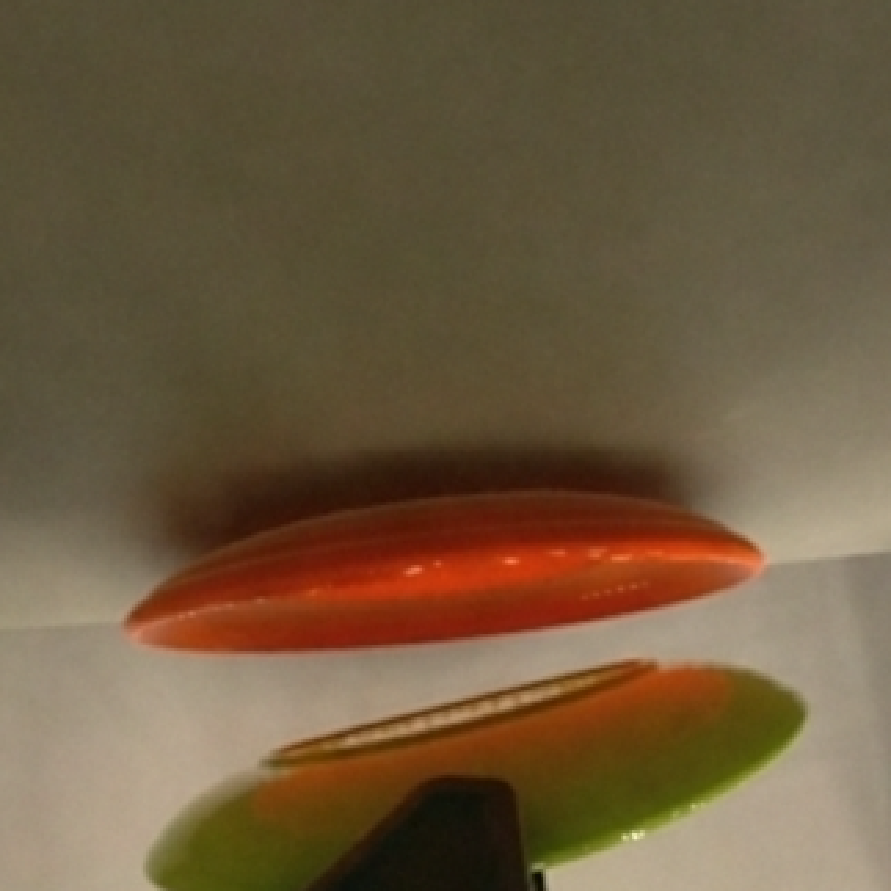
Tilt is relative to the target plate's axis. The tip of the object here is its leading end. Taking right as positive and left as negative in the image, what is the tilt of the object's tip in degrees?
-8.0°
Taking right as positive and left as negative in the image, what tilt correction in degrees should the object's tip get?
8.0°
